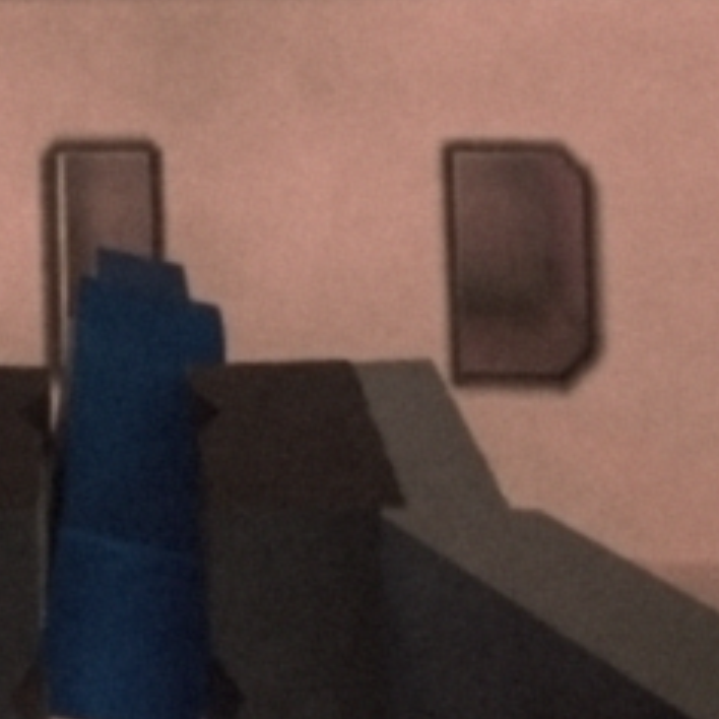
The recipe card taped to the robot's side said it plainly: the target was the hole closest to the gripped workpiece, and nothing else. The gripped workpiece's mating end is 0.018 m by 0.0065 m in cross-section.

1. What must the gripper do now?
Roll the gripped workpiece 11.2° counterclockwise, as seen from its back end. Shift the gripped workpiece 1.3 mm left and 3.3 mm away from the camera. Then push it straight in.

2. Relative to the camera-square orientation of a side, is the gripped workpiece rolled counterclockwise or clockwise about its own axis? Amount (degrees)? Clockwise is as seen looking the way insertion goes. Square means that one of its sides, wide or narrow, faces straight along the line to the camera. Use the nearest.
Clockwise, 12.1°

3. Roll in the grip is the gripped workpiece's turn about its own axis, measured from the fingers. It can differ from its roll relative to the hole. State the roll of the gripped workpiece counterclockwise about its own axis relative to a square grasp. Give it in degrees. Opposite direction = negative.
-11.1
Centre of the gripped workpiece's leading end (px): [120, 380]
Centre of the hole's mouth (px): [106, 264]
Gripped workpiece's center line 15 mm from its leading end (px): [125, 507]
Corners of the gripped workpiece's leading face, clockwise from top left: [96, 246], [185, 263], [143, 515], [54, 498]
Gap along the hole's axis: 26.4 mm
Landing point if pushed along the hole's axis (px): [121, 228]
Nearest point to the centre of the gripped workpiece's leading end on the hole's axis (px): [100, 426]
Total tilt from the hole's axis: 1.6°
